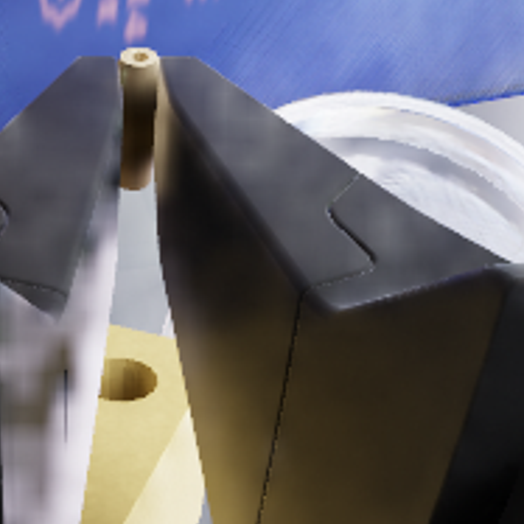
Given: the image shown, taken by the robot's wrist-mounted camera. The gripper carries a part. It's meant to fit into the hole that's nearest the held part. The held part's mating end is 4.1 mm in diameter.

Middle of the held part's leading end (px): (133, 181)
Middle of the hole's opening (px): (119, 379)
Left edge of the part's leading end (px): (113, 180)
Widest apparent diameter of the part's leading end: 39 px
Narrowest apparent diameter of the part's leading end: 23 px
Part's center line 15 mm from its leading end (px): (138, 61)
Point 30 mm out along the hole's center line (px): (133, 148)
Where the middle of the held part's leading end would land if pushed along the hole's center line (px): (121, 376)

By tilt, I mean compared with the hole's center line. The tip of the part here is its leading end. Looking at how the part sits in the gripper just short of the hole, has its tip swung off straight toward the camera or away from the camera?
Its tip has swung 11.5° away from the camera.

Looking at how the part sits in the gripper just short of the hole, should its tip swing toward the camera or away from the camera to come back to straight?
Its tip should swing 11.5° toward the camera.
